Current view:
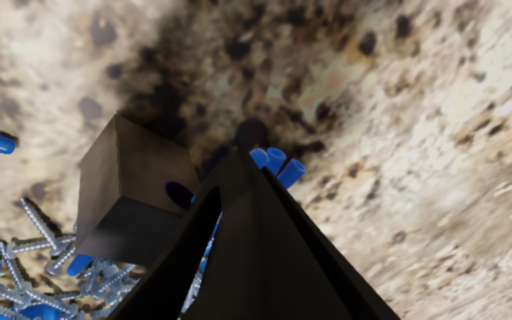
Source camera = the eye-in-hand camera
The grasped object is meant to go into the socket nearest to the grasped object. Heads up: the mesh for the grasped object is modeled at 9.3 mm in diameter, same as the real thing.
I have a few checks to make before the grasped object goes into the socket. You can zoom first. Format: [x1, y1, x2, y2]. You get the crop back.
[90, 90, 270, 270]
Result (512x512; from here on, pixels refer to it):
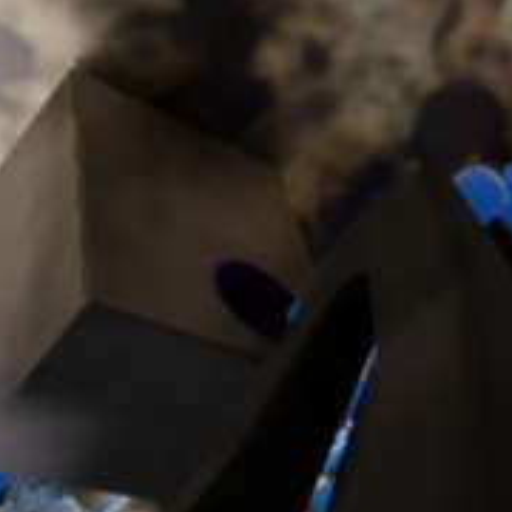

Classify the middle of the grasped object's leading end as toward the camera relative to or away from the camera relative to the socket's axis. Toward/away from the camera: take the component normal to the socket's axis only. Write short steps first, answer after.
Leading end at [319, 336], socket at [261, 300]
Gap along the axis ≈ 3.0 mm
Pushed straight in, it lands at [303, 354]
Its miss has a component of 12.9 px toward the camera
Scale that way ≈ 4.29 px/mm
Offset = 12.9 / 4.29 = 3.0 mm
So: toward

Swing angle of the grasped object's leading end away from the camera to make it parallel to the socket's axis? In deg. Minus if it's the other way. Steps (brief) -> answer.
If it were straight, the grasped object would be seen about 62° from end-on
It's seen about 60° from end-on
Its tail end leans 62 - 60 = 2° toward the camera, so its leading end points away from the camera
So: -2

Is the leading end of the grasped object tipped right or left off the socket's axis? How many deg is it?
left, 5°
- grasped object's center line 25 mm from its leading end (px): [475, 197]
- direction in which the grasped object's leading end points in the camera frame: [-0.71, 0.63, 0.30]
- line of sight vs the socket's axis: 61°
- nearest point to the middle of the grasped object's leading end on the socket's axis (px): [276, 282]
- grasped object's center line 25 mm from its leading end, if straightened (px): [462, 181]
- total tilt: 6°
